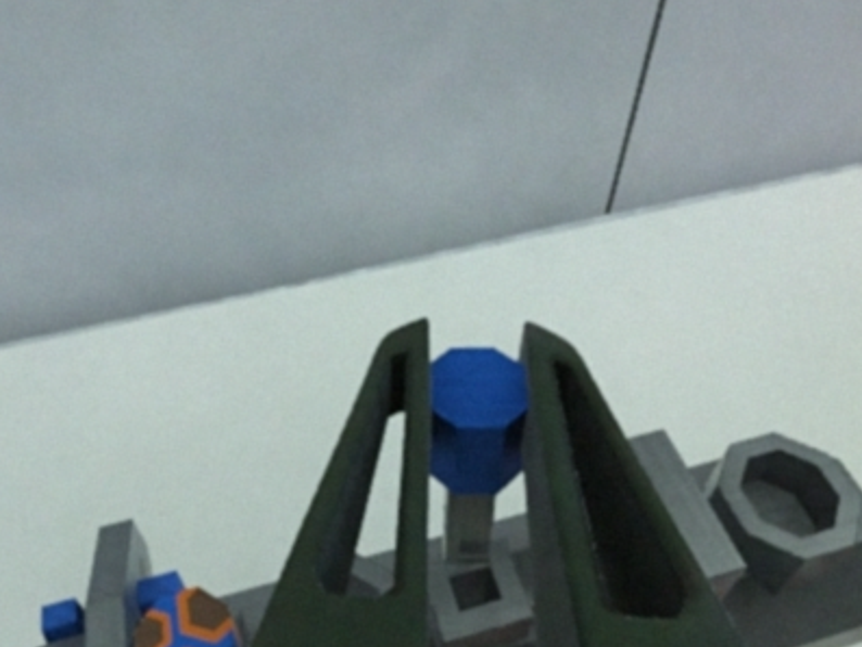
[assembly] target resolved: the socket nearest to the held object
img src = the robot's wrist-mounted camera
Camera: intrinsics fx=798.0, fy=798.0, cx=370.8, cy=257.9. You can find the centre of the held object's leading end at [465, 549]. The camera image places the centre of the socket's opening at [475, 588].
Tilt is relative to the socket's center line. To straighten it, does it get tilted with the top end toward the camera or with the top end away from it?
Top toward
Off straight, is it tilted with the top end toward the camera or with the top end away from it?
Top away
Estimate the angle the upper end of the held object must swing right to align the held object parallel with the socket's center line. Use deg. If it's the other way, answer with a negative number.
+3
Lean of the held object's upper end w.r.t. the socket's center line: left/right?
Left
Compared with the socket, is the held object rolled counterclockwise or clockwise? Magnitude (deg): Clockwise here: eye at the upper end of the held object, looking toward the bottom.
16° clockwise
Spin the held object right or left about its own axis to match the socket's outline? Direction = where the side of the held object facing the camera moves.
Right
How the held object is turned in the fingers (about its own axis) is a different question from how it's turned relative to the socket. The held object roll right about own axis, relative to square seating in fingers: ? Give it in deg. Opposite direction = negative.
+3
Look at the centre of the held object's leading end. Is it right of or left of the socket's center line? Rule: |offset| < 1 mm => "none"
Left
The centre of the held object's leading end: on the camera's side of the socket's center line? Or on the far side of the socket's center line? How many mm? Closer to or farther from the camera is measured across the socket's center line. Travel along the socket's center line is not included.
0.4 mm to the far side
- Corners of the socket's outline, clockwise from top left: [447, 577], [490, 564], [503, 599], [459, 612]
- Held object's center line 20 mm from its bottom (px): [470, 478]
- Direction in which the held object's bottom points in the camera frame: [0.03, 0.80, 0.60]
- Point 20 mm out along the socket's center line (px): [482, 544]
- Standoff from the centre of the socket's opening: 15.4 mm
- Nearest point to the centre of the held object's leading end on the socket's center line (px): [480, 555]
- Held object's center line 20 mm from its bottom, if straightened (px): [473, 497]
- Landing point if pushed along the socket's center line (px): [461, 582]
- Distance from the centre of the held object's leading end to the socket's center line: 2.8 mm
